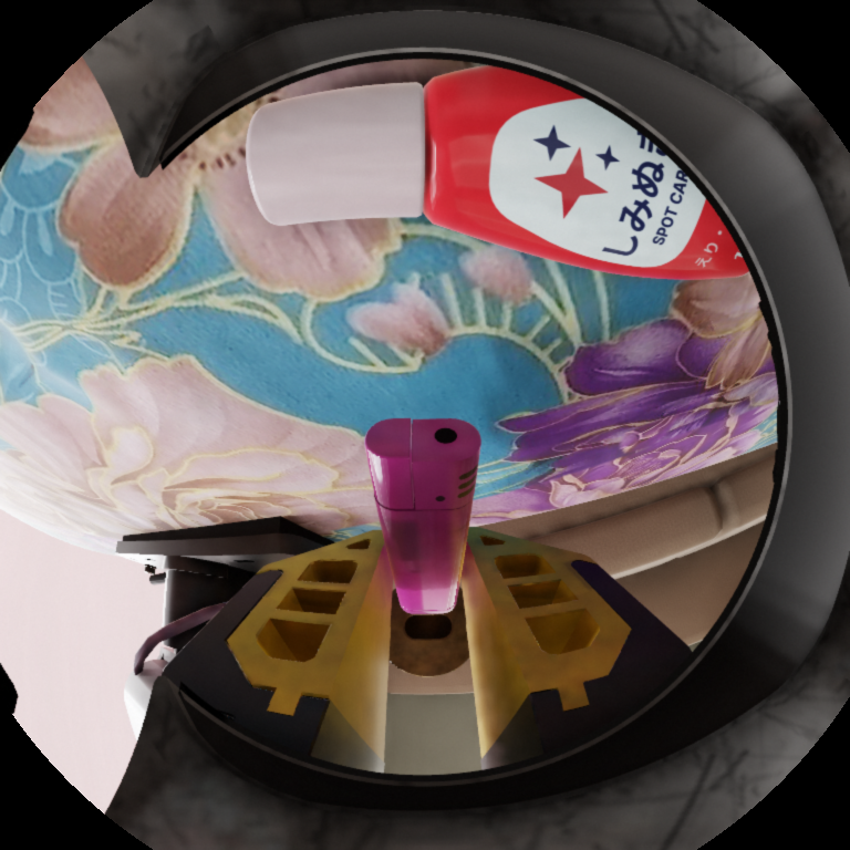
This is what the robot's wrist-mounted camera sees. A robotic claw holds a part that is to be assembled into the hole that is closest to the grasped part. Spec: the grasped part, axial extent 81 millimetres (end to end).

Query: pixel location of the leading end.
(428,601)
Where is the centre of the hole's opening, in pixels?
(428,627)
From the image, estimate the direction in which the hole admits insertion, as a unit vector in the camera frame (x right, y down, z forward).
[0.01, 0.54, 0.84]
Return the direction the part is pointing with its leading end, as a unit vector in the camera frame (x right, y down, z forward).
[0.02, 0.75, 0.66]
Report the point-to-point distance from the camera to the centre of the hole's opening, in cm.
14.8 cm
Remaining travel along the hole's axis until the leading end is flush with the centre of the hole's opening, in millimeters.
Hard to tell when looking along the axis: probably 12 to 28 mm. A side view would settle it.
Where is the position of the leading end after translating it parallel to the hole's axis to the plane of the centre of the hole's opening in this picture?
(428,604)
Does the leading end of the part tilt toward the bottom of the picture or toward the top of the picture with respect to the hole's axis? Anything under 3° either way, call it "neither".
Down
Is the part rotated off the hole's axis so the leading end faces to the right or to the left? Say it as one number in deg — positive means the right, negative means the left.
+1
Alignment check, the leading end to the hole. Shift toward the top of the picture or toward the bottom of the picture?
Down
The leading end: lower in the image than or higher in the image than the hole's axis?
Higher
